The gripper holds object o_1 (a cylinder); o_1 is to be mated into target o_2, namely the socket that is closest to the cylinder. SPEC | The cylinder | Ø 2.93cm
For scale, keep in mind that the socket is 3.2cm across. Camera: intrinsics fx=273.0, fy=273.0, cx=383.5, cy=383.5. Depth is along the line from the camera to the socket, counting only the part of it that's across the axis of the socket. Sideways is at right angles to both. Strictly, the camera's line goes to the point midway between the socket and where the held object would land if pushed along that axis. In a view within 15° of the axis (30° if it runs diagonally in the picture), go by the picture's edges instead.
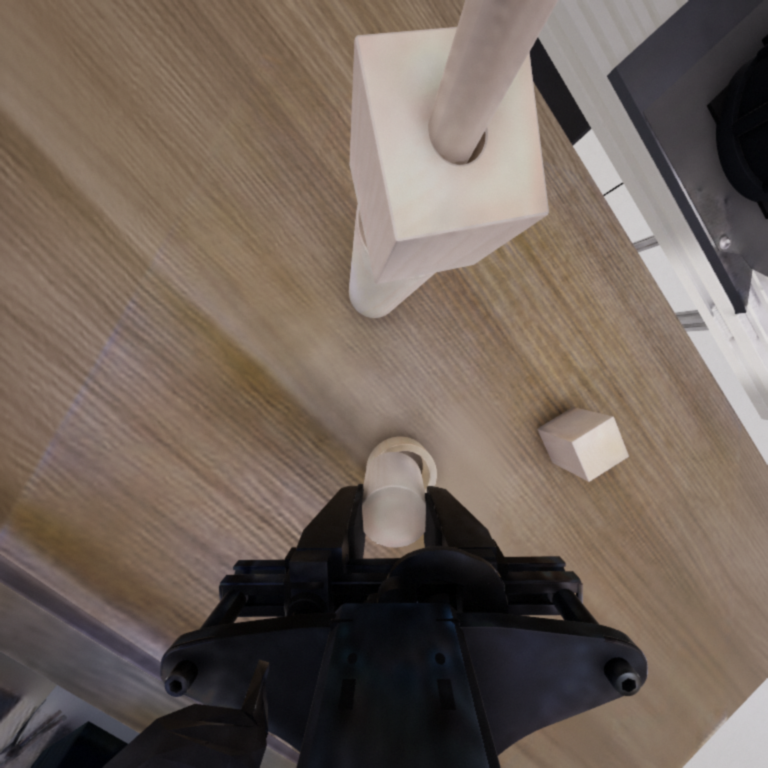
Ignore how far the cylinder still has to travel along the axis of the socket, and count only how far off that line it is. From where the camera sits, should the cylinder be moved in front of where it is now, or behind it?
behind
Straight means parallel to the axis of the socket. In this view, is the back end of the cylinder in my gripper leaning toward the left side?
Yes
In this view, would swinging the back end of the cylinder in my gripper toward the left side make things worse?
Yes
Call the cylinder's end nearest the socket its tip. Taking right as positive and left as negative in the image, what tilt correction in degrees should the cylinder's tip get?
-11°
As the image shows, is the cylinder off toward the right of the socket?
No
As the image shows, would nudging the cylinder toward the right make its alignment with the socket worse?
No
